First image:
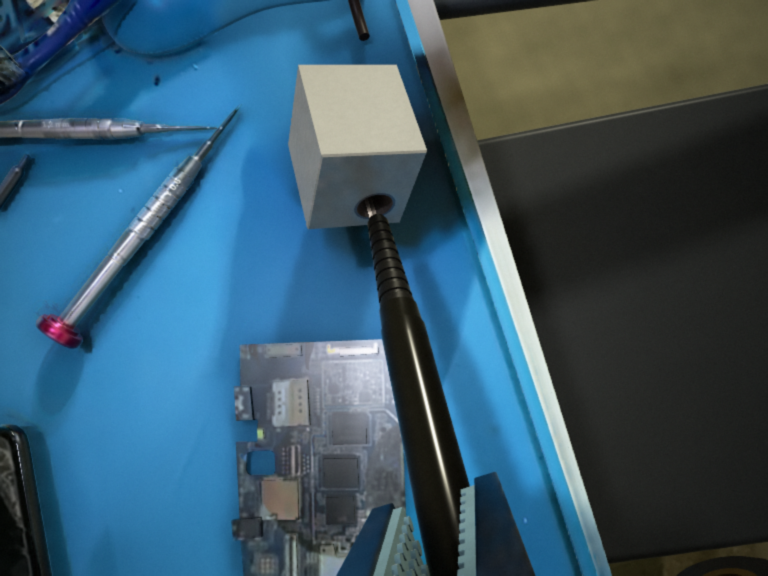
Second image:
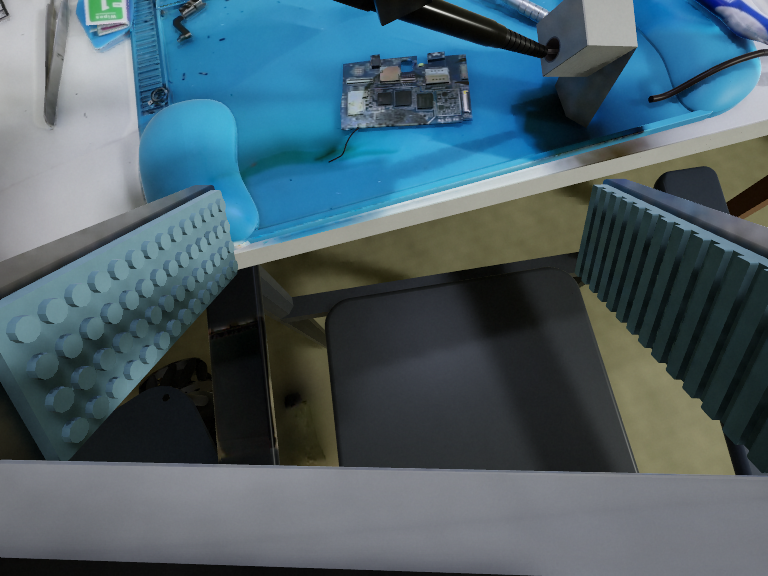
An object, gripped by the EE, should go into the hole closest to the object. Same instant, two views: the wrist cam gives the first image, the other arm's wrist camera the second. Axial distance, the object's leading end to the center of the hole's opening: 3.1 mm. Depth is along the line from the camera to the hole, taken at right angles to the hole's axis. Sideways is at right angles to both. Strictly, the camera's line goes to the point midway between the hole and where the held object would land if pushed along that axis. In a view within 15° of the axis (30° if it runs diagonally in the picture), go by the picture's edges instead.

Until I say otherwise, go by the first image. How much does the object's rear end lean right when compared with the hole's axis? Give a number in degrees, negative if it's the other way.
-2

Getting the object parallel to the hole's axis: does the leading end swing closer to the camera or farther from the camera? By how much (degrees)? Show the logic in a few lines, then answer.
If it were straight, the object would be seen about 57° from end-on
It's seen about 44° from end-on
Its rear end leans 57 - 44 = 13° closer to the camera, so its leading end points farther from the camera
=> closer, 13 deg

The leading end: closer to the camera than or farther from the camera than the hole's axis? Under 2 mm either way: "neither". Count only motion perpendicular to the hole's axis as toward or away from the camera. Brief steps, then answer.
The first image: leading end at (376, 219), hole at (374, 206)
The second image: leading end at (544, 52), hole at (552, 49)
Let g be the gap along the axis, d the offset away from the first image's camera, and s the offset to the right in the first image
s ≈ -0.6 mm
In the first image it looks 4.0 mm out along the axis: 0.82 g + 0.57 d = 4.0
In the second image it looks 1.6 mm across the axis (down is positive): 0.77 d + 0.64 s = 1.6
Solving: g = 3.1 mm, d = 2.6 mm
=> farther

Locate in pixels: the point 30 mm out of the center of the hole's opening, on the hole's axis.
(399, 290)

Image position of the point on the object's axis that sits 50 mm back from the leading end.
(408, 350)

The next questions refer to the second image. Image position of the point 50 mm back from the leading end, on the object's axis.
(479, 30)

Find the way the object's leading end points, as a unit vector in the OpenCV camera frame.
[0.87, -0.06, 0.50]

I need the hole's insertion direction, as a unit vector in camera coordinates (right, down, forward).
[0.93, -0.17, 0.32]

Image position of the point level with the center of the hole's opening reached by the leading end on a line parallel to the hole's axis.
(548, 52)

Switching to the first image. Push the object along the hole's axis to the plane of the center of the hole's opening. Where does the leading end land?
(374, 211)

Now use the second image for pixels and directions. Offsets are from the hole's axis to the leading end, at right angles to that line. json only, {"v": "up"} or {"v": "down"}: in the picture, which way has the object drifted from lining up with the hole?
{"v": "down"}
